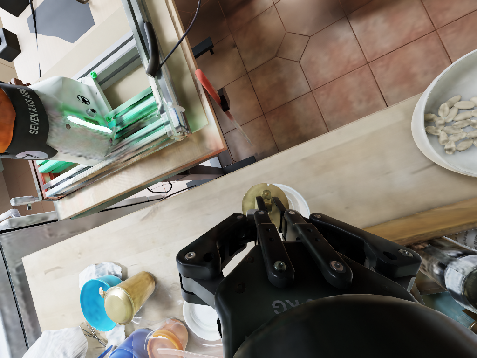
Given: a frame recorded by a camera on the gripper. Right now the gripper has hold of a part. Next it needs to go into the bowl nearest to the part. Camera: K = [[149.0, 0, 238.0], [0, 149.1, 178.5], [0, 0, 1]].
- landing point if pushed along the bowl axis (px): (265, 204)
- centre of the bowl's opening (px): (274, 220)
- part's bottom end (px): (264, 206)
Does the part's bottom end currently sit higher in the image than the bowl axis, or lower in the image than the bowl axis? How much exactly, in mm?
higher, 20.3 mm
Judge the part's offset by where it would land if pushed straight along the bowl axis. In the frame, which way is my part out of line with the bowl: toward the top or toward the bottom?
top
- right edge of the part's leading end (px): (288, 207)
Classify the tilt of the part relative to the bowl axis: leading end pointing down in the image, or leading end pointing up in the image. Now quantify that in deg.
down, 7°
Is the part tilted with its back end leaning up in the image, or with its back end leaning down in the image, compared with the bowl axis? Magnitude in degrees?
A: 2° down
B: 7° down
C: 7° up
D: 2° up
C
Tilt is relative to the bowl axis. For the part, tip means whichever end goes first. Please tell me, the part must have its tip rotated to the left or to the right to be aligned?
To the right.
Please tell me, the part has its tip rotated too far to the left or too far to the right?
Too far to the left.
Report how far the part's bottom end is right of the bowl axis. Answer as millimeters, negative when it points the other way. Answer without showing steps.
-12.7
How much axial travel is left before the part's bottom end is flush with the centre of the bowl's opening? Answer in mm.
Can't tell exactly from this far: roughly 5 to 28 mm. A closer look would settle it.
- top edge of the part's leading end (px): (264, 183)
